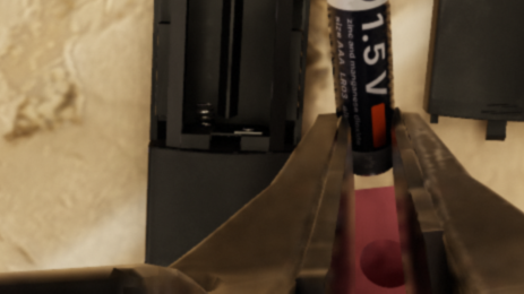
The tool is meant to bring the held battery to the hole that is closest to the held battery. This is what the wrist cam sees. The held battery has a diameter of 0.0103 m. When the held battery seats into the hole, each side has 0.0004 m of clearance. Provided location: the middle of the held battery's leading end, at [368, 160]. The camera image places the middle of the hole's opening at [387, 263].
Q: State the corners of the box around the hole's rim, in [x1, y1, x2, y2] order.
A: [359, 239, 414, 287]
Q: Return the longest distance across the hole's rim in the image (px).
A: 56
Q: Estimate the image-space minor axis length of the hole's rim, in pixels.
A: 47
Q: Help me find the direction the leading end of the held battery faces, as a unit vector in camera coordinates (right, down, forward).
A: [0.06, 0.87, 0.48]
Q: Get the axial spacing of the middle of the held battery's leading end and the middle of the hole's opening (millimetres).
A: 24.1
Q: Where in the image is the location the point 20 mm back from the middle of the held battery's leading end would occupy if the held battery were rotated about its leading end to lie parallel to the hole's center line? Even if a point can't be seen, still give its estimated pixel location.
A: [387, 83]
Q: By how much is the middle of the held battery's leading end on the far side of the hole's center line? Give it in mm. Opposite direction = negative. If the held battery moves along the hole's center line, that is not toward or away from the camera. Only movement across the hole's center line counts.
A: 3.6
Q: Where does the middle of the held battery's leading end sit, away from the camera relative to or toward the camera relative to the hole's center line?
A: away
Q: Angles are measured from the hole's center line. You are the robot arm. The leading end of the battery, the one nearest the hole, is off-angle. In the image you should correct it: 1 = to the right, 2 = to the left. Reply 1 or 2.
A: 2
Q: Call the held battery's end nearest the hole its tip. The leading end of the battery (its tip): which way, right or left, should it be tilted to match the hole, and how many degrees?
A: Left, 14°
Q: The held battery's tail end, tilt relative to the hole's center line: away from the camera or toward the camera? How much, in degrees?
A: 11° away
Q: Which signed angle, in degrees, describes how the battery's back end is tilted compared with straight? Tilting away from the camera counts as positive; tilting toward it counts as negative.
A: +11°
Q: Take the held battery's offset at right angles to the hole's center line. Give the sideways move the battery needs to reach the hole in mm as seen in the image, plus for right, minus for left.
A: +8.4 mm
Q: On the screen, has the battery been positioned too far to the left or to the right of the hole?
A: It has been positioned too far to the left.
